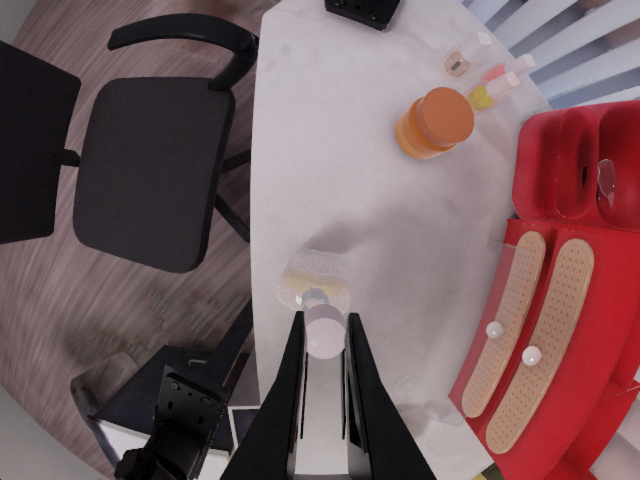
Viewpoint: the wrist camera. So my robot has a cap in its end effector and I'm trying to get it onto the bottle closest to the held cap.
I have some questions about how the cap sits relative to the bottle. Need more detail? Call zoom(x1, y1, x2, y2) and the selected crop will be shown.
zoom(280, 270, 380, 370)
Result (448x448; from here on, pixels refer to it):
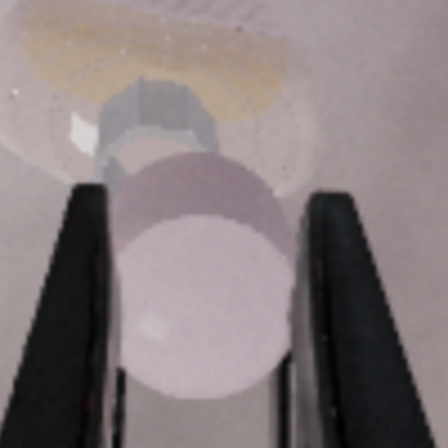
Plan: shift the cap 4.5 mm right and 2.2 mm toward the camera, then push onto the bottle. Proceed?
No. That move goes the wrong way. Swing the cap's tail end 8° away from the camera, pivoting on its leading end. Shift the cap 4.5 mm left and 2.2 mm toward the camera. Then slide it straight on.
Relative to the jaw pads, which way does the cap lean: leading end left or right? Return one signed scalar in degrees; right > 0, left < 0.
1
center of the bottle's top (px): [154, 188]
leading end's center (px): [195, 242]
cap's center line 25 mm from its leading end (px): [200, 316]
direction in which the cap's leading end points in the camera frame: [-0.01, 0.01, 1.00]
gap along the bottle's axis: 11.8 mm
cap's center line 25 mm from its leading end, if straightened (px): [202, 347]
